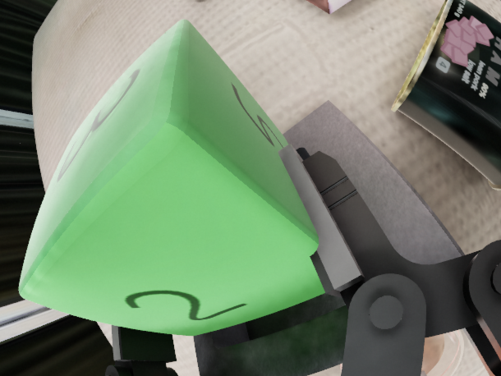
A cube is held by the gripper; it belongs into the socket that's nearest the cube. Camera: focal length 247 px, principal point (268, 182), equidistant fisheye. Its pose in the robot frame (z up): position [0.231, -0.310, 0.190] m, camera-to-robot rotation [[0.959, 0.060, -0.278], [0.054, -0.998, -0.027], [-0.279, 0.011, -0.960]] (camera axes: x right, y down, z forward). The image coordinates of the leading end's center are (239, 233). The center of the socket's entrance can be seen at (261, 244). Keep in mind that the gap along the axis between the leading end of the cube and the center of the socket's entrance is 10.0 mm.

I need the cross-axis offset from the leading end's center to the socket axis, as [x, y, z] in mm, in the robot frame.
[3.9, -0.2, 2.1]
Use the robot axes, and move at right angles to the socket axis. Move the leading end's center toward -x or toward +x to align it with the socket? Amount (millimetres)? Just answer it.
+x, 3.9 mm
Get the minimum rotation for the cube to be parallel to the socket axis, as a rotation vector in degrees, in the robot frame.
[-1, -4, 2]
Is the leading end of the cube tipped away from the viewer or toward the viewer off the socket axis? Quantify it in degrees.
Away, 5°
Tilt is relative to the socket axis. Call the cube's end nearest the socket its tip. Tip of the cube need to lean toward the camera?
Yes
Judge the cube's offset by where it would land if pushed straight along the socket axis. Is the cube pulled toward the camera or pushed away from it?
pushed
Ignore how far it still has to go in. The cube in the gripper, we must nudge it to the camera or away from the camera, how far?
To the camera, 4.4 mm.
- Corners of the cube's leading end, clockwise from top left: (177, 207), (282, 132), (359, 276), (193, 344)
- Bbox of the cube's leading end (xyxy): [177, 132, 359, 344]
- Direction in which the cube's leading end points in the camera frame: [0.51, 0.48, 0.71]
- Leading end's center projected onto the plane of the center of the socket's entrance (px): (254, 241)
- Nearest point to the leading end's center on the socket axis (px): (246, 236)
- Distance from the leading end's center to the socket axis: 4.4 mm
